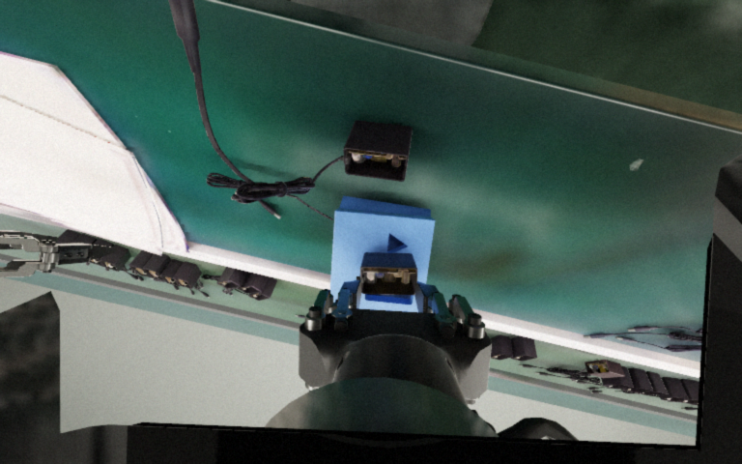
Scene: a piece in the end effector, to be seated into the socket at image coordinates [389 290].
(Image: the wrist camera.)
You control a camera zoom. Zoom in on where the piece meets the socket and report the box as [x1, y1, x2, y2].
[320, 200, 440, 320]
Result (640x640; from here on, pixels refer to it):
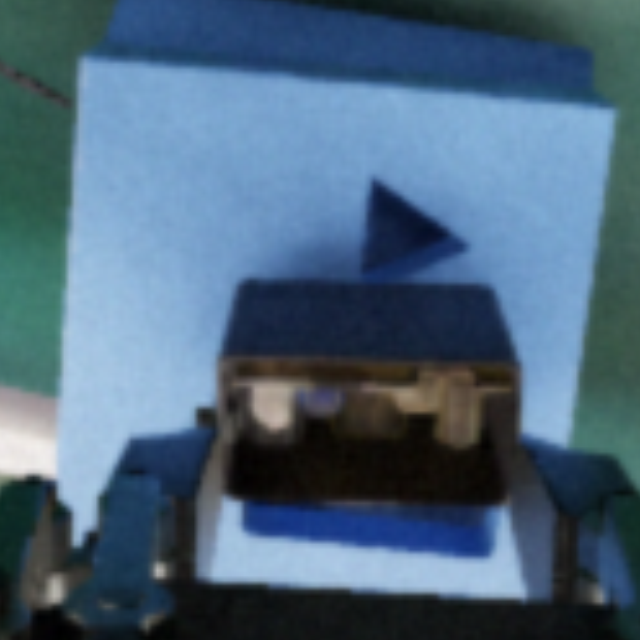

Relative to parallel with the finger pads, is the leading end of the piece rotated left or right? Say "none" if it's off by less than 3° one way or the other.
none

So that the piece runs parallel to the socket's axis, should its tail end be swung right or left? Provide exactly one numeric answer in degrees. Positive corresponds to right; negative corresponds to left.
1

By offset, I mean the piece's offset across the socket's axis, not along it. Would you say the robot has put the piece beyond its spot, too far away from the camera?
No

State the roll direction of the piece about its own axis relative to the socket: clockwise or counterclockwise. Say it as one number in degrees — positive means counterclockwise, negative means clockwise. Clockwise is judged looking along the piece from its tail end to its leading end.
5

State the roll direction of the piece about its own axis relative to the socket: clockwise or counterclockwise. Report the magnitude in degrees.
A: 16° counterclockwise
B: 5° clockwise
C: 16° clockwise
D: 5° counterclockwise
D
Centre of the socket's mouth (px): (373, 483)
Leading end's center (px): (364, 344)
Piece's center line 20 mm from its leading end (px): (365, 385)
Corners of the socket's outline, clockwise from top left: (251, 404), (511, 430), (493, 560), (239, 534)
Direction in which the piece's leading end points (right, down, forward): [0.05, -0.23, 0.97]
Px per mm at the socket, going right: 5.1
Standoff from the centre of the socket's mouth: 4 mm
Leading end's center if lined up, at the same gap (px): (373, 491)
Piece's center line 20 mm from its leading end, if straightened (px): (366, 381)
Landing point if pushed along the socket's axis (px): (363, 337)
